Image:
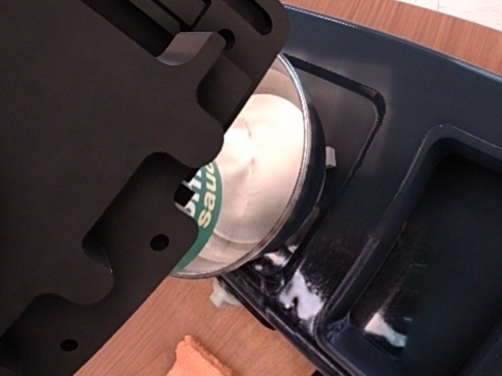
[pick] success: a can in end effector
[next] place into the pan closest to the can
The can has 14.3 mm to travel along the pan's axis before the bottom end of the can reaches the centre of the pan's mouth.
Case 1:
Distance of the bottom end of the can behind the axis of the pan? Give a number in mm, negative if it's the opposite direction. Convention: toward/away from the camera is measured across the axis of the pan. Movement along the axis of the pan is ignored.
-2.5

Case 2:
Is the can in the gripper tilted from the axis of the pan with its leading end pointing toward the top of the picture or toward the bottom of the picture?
down

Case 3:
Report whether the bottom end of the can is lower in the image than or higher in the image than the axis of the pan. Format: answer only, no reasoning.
lower

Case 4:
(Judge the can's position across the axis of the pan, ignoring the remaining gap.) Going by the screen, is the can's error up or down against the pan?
The error is down on the screen.

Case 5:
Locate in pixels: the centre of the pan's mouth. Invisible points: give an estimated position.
x=192, y=148

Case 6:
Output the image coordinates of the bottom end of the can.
x=157, y=207

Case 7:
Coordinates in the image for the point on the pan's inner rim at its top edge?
x=218, y=35

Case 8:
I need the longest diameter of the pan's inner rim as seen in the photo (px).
242

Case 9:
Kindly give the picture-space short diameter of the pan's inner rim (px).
181

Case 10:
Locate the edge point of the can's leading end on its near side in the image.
x=216, y=227

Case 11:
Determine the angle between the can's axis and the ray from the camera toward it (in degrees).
44

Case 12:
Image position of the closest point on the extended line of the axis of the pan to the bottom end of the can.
x=171, y=141

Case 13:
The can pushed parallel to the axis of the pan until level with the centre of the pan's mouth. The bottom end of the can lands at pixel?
x=180, y=211
